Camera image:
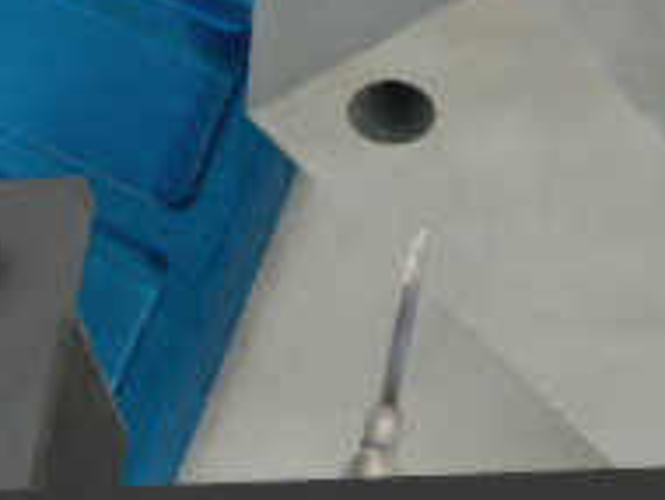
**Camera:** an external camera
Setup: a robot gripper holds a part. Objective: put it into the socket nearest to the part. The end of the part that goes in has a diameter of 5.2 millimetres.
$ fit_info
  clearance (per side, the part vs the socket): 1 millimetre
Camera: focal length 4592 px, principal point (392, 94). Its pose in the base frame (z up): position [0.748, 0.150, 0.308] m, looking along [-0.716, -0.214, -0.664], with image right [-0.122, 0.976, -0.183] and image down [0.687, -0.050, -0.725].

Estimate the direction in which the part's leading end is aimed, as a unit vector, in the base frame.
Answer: [-1.00, 0.02, -0.02]
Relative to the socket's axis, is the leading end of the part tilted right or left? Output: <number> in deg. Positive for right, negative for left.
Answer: 6
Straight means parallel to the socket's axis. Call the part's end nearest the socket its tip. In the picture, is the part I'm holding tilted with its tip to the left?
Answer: No
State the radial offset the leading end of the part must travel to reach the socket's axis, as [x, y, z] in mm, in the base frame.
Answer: [0.2, -2.1, 3.7]
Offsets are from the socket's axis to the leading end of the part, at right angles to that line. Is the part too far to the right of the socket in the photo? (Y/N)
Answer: Y
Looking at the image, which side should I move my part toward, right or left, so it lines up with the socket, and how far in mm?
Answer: Left, 3 mm
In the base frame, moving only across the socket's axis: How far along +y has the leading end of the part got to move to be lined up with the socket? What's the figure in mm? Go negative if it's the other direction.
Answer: -2
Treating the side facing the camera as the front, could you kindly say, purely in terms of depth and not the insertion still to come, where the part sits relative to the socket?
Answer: Behind it
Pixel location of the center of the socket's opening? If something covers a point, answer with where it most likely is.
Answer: (391, 113)
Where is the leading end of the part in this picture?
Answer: (422, 232)
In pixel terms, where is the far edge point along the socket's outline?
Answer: (390, 145)
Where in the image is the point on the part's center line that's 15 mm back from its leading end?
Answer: (395, 366)
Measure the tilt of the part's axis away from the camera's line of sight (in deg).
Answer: 45
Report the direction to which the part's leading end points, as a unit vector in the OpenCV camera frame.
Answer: [0.14, -0.67, 0.73]
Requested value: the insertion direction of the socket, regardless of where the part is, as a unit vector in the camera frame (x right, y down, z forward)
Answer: [0.03, -0.68, 0.73]
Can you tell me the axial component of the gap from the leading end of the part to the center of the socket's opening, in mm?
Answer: 10
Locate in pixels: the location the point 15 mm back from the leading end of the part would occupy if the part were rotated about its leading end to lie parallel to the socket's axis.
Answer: (417, 368)
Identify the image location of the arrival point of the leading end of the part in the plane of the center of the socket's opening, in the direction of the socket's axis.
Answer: (425, 143)
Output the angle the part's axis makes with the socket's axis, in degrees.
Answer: 6
